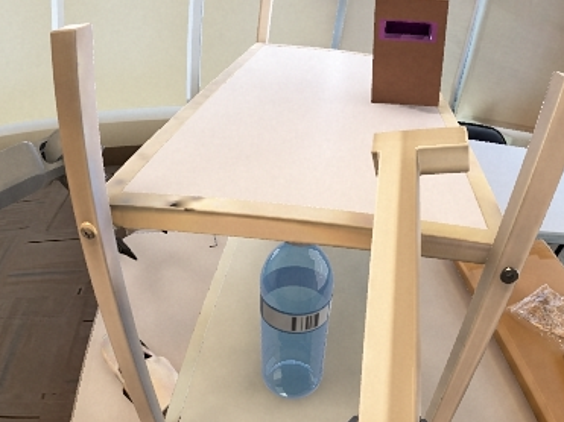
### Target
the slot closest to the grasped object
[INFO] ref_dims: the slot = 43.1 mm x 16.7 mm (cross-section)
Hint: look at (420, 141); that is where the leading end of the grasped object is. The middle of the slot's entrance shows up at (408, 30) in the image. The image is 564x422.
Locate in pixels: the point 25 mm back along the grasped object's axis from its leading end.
(421, 174)

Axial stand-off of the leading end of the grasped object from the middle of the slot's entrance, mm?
Unclear when looking along the axis: probably 206 to 251 mm. A side view would settle it.

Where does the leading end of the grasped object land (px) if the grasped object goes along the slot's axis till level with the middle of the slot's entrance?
(409, 50)

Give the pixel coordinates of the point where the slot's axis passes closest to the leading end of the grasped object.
(419, 101)

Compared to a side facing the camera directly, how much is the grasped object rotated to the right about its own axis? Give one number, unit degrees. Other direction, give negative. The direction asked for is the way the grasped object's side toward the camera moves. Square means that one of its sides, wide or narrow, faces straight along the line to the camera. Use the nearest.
-4

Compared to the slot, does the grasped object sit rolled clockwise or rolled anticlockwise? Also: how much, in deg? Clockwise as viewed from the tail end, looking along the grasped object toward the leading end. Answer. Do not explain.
10 degrees anticlockwise

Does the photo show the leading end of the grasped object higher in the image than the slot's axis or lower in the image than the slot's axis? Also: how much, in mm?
20 mm lower

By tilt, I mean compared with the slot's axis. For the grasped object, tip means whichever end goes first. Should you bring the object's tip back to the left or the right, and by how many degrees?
The left, 2°

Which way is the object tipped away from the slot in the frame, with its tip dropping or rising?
rising
